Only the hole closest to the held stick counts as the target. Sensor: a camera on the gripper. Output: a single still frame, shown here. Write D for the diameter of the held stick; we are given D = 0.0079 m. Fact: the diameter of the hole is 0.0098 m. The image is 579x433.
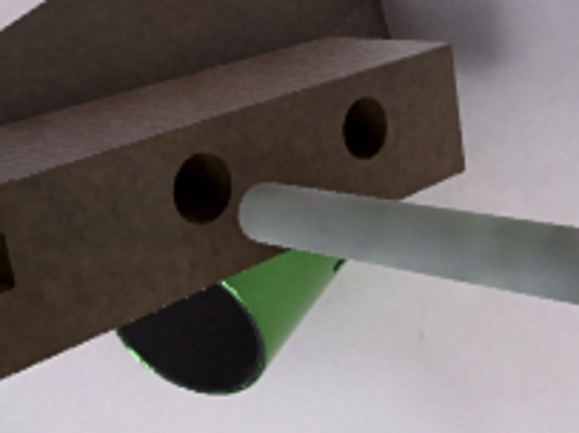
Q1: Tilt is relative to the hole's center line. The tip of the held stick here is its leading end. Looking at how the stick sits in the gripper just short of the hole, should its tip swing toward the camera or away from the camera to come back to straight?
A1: Its tip should swing 8.5° toward the camera.

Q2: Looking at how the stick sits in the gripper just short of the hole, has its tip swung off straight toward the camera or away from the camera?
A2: Its tip has swung 8.5° away from the camera.

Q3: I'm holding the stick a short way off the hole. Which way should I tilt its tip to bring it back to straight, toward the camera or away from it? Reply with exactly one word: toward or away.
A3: toward

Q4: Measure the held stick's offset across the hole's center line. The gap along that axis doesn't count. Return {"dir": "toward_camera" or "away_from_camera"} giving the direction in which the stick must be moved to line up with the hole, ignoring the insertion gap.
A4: {"dir": "toward_camera"}

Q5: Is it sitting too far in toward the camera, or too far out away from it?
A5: Too far out away from it

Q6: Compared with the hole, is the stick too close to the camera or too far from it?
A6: Too far

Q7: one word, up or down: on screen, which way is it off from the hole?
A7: down

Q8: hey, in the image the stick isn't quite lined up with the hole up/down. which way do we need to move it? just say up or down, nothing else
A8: up

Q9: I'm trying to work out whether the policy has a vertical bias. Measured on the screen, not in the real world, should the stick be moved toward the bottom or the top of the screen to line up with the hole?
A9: Top
